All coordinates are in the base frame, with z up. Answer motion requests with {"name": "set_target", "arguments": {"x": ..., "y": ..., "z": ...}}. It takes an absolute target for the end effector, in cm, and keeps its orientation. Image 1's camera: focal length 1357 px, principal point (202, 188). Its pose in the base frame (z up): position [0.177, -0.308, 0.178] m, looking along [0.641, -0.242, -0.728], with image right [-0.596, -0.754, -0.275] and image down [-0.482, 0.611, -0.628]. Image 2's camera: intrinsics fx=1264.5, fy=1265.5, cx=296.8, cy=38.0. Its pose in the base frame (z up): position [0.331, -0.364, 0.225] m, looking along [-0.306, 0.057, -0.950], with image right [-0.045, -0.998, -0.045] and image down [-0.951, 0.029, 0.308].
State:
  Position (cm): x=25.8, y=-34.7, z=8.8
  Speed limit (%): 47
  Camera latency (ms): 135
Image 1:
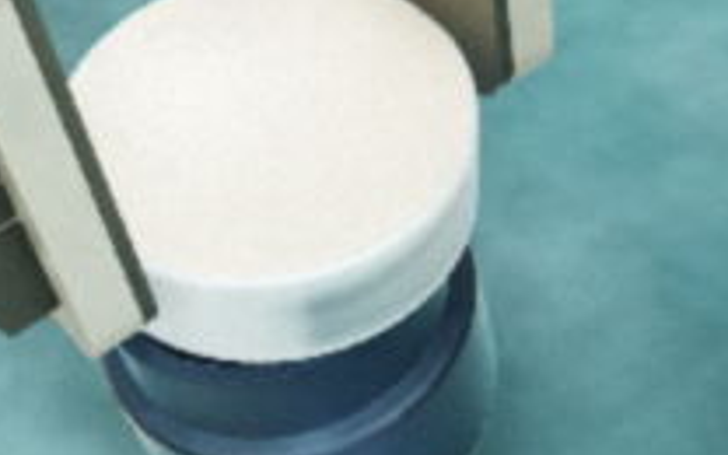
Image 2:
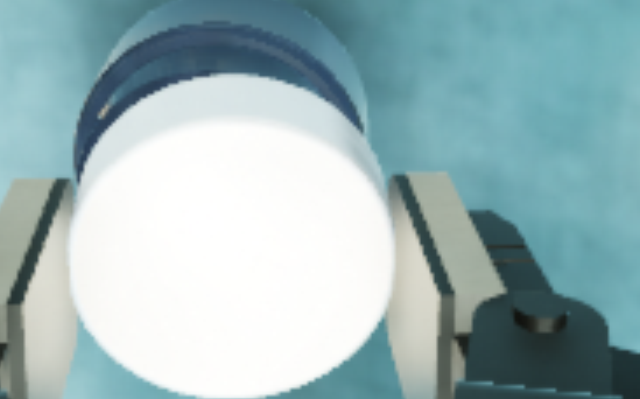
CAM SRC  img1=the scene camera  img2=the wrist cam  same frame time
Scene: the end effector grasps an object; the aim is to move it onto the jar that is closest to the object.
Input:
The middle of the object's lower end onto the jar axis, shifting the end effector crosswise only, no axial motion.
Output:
{"name": "set_target", "arguments": {"x": 25.9, "y": -34.4, "z": 8.8}}
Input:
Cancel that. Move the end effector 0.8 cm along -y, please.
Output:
{"name": "set_target", "arguments": {"x": 25.8, "y": -35.5, "z": 8.8}}
